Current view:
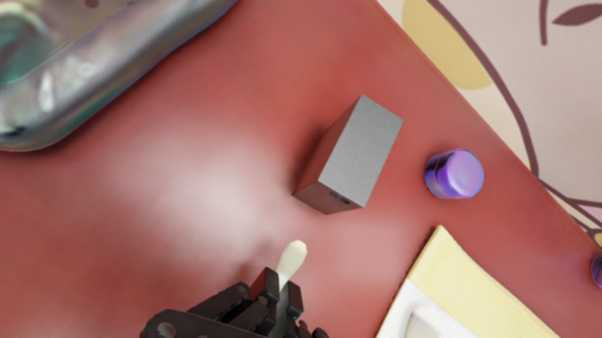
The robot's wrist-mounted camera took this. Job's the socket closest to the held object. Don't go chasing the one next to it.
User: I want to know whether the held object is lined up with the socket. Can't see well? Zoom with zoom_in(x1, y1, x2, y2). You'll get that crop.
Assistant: zoom_in(240, 170, 380, 310)
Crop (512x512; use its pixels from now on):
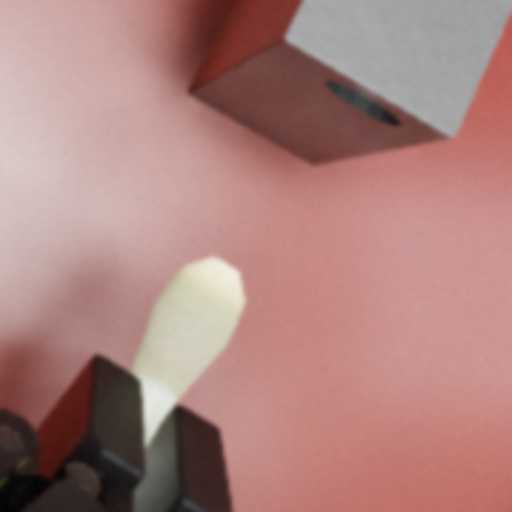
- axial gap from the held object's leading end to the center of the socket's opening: 27.0 mm
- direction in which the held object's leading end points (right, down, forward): [0.52, -0.83, 0.18]
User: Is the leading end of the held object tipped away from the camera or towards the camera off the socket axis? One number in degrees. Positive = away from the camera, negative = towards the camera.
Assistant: -6
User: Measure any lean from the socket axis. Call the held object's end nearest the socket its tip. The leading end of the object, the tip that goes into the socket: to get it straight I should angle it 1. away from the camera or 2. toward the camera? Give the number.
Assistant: 1
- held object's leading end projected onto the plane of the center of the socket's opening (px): (314, 88)
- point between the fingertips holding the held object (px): (118, 428)
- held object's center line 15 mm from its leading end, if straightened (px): (174, 370)
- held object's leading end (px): (226, 264)
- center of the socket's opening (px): (363, 103)
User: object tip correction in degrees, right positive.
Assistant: -5
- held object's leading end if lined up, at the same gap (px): (275, 285)
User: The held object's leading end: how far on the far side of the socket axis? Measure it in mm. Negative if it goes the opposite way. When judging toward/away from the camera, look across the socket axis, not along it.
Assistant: 4.2
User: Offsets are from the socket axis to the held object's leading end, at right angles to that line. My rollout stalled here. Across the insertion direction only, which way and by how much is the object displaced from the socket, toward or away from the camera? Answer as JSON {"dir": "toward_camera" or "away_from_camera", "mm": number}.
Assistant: {"dir": "away_from_camera", "mm": 4.2}
